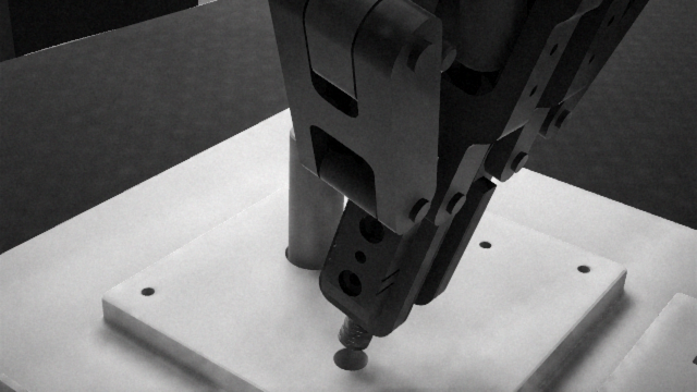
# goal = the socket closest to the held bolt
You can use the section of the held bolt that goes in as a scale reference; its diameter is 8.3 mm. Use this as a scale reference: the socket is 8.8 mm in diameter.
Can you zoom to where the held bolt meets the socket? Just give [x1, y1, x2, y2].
[300, 282, 410, 392]
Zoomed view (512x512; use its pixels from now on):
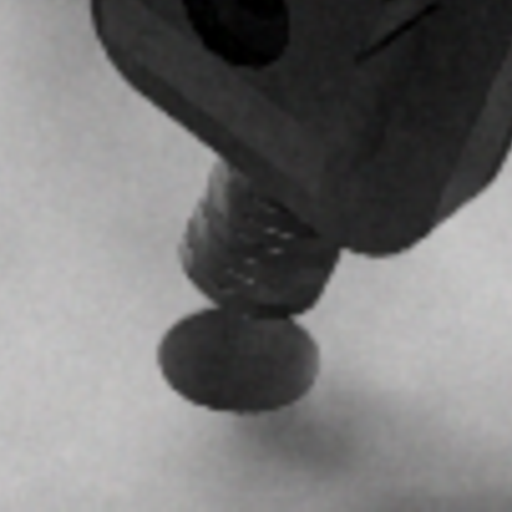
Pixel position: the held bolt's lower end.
(251, 267)
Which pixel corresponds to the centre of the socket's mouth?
(240, 357)
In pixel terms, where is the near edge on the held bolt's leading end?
(246, 321)
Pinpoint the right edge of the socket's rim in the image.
(321, 362)
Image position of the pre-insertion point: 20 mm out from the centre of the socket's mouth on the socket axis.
(255, 66)
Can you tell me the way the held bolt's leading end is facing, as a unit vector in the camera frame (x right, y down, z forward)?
[-0.31, 0.77, 0.56]
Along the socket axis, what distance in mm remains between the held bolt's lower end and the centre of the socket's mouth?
6.5 mm
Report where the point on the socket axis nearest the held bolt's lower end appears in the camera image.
(245, 265)
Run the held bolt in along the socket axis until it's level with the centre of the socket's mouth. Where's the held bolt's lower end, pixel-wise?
(246, 359)
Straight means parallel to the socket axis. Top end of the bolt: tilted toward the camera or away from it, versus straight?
Toward
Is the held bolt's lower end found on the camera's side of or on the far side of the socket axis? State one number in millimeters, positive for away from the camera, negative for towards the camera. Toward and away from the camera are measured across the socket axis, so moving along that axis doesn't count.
-0.2
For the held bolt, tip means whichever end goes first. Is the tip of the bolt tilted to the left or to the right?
The tip is tilted to the left.
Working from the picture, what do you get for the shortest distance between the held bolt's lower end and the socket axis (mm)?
0.4 mm
